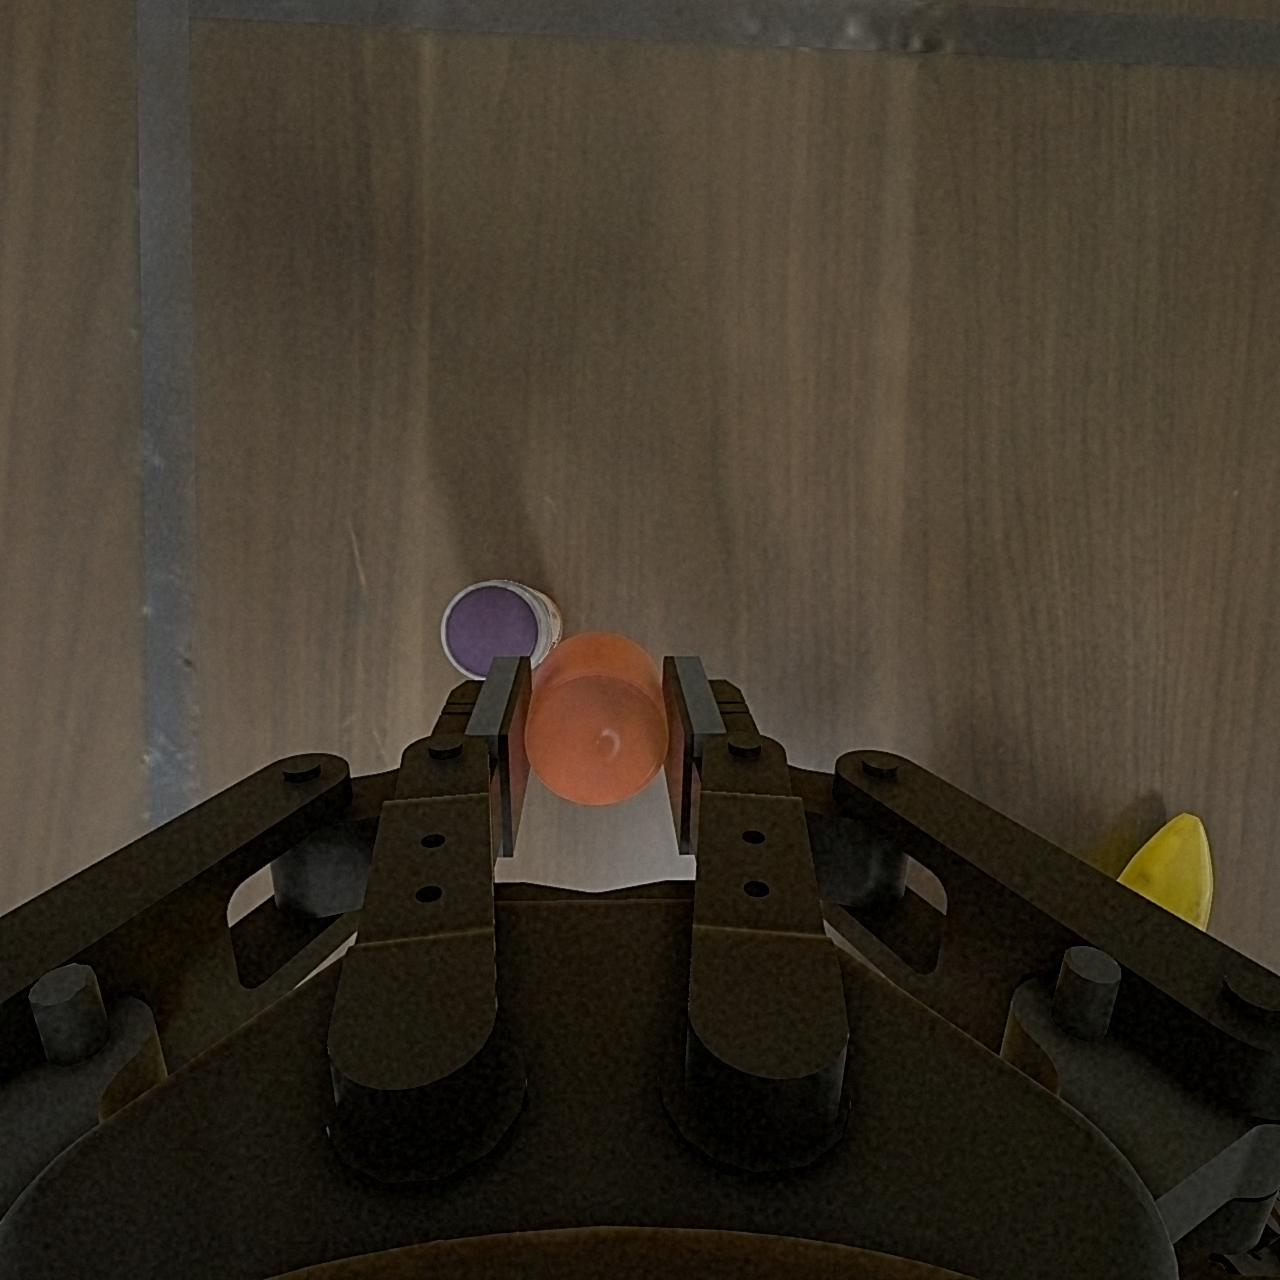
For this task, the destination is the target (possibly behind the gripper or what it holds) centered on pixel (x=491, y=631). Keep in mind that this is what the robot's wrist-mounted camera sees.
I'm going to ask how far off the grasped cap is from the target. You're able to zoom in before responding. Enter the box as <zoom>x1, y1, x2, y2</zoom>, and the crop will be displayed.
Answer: <zoom>390, 460, 960, 1030</zoom>
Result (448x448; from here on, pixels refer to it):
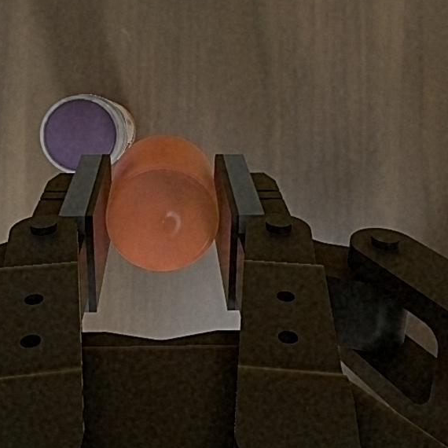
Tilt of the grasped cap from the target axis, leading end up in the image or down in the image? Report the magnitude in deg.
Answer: 15° up
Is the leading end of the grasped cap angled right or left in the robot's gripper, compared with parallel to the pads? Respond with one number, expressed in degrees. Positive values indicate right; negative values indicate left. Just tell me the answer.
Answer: 0
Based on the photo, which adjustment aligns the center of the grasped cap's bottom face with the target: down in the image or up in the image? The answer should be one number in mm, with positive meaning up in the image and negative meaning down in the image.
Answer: 12.3
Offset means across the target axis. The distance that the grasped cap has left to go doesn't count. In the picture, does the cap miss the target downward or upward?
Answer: It misses downward in the picture.
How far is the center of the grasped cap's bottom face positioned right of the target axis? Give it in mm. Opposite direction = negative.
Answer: 26.1
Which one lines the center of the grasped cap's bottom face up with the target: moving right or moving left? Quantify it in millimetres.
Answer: 26.1 mm left
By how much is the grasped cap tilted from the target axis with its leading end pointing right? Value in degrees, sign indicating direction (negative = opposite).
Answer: 1
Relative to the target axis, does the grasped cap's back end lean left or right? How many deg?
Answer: 1° left
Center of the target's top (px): (79, 135)
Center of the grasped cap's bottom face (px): (163, 183)
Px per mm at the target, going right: 3.2
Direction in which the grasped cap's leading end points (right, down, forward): [-0.04, -0.29, 0.96]
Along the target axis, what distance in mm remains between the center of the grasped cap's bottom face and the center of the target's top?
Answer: Hard to tell from nearly end-on: probably 19 to 40 mm. A side view would help.
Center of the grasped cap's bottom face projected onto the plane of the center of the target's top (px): (163, 174)
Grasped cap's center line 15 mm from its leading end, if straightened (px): (163, 189)
